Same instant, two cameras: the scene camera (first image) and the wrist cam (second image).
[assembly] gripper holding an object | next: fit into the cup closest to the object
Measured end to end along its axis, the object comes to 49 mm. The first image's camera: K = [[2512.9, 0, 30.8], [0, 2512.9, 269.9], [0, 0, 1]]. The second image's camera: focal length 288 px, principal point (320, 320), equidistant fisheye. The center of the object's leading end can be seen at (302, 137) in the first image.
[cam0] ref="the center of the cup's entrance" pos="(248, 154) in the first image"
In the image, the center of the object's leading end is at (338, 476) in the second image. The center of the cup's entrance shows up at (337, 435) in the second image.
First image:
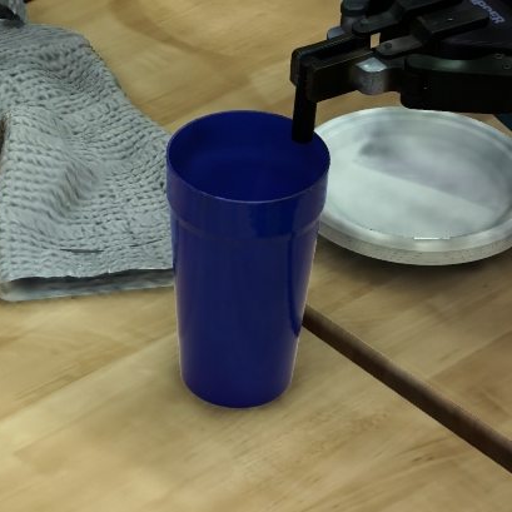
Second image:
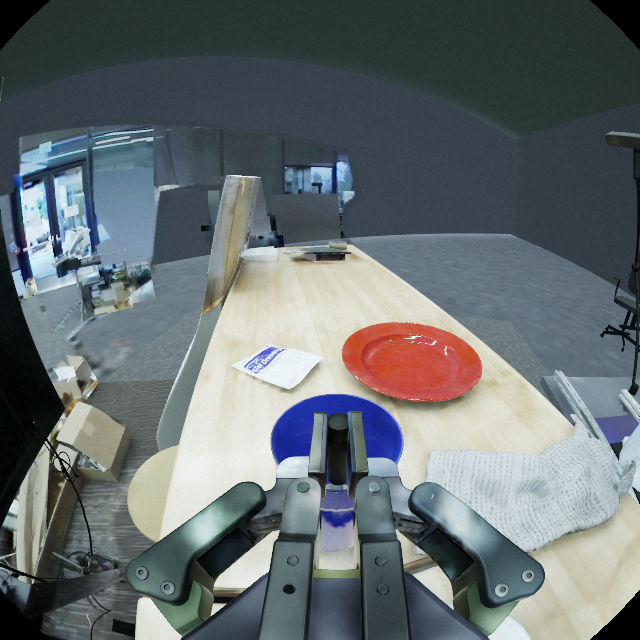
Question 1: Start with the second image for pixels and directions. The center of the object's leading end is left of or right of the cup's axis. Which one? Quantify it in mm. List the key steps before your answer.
Bottom at (338, 476), cup at (337, 435)
Gap along the axis ≈ 0.7 mm
Pushed straight in, it lands at (338, 477)
Its miss has a component of 2.8 px right
Scale that way ≈ 1.64 px/mm
Offset = 2.8 / 1.64 = 1.7 mm
Answer: Right, 1.7 mm
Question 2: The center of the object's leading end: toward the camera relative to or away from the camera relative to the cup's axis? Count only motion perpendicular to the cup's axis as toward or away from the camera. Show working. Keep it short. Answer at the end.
The second image: bottom at (338, 476), cup at (337, 435)
The first image: bottom at (302, 137), cup at (248, 154)
Let g be the gap along the axis, d the offset away from the second image's camera, and s the offset to the right in the second image
s ≈ 1.7 mm
In the second image it looks -24.6 mm out along the axis: 0.67 g + 0.74 d - 0.01 s = -24.6
In the first image it looks 10.8 mm out along the axis: 0.83 g - 0.28 d + 0.49 s = 10.8
Solving: g = 0.6 mm, d = -33.8 mm
Answer: Toward
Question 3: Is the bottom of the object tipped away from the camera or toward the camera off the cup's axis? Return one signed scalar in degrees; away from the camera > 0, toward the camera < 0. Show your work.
If it were straight, the object would be seen about 34° from end-on
It's seen about 32° from end-on
Its tail end leans 34 - 32 = 2° toward the camera, so its bottom points away from the camera
Answer: +2
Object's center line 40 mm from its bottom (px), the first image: (308, 74)
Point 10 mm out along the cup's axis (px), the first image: (248, 139)
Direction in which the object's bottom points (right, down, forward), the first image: [-0.02, 0.79, 0.61]
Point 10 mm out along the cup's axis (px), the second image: (337, 424)
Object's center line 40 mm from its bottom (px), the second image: (339, 432)
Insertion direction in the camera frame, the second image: [0.01, 0.90, 0.43]
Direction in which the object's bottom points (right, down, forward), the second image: [0.03, 0.89, 0.45]
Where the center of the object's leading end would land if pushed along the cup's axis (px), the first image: (301, 138)
